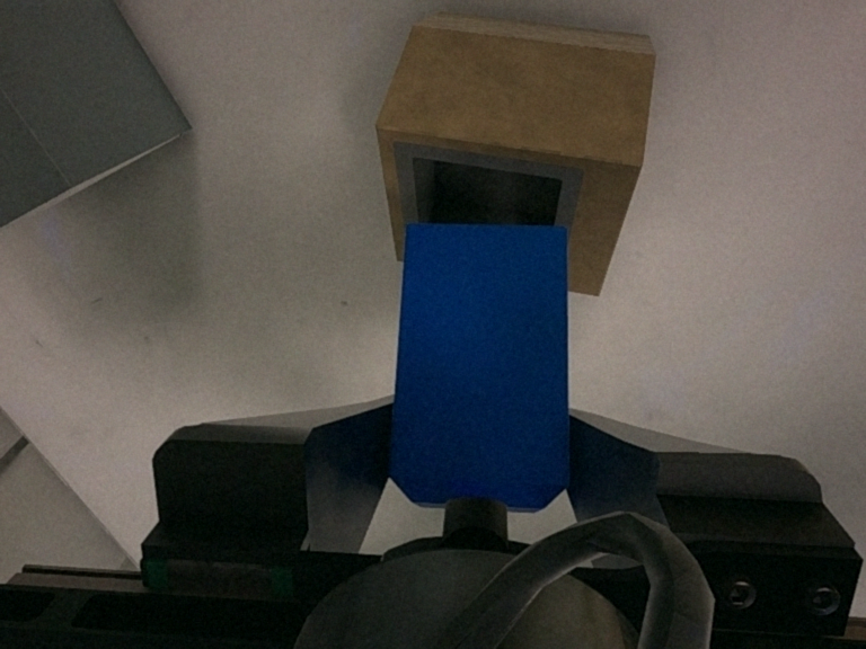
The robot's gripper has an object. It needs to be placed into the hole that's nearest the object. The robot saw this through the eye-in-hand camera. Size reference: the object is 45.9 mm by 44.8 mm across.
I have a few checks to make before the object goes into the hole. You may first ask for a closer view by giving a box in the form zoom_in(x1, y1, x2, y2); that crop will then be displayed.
zoom_in(260, 0, 740, 480)
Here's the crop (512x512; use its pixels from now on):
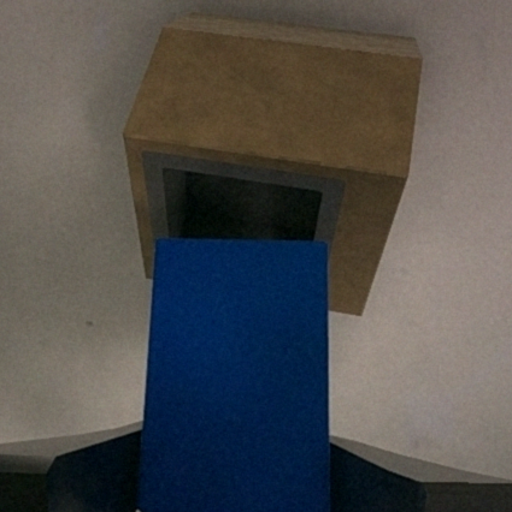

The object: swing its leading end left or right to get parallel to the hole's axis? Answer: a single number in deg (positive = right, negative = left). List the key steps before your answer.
Leading end at (240, 273)
50 mm back along its center line: (234, 445)
If it were straight, that would be at (201, 431)
The difference has a component of 36.7 px right
At about 3.81 px/mm, that's 36.7 / 3.81 = 9.6 mm
Its tail end leans asin(9.6 / 50) = 11° that way, so its leading end points left
Answer: 11

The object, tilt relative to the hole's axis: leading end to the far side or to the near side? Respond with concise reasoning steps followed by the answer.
If it were straight, the object would be seen about 56° from end-on
It's seen about 67° from end-on
Its tail end leans 67 - 56 = 11° to the far side, so its leading end points to the near side
Answer: near side

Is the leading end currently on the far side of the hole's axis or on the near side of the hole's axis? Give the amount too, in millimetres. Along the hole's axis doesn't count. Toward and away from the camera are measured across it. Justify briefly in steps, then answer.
Leading end at (240, 273), hole at (239, 231)
Gap along the axis ≈ 18.7 mm
Pushed straight in, it lands at (252, 223)
Its miss has a component of 10.2 px to the near side
Scale that way ≈ 2.04 px/mm
Offset = 10.2 / 2.04 = 5.0 mm
Answer: near side, 5.0 mm

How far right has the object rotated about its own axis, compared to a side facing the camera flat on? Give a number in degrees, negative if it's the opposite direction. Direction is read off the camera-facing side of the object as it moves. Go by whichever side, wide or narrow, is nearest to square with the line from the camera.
0

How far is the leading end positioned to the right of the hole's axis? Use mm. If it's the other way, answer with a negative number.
3.4

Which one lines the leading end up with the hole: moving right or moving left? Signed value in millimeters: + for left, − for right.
3.4

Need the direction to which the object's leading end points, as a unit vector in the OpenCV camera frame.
[0.05, -0.95, 0.30]

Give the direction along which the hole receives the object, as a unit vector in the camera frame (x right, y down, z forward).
[0.23, -0.86, 0.46]

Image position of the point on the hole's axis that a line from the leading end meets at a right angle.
(226, 280)
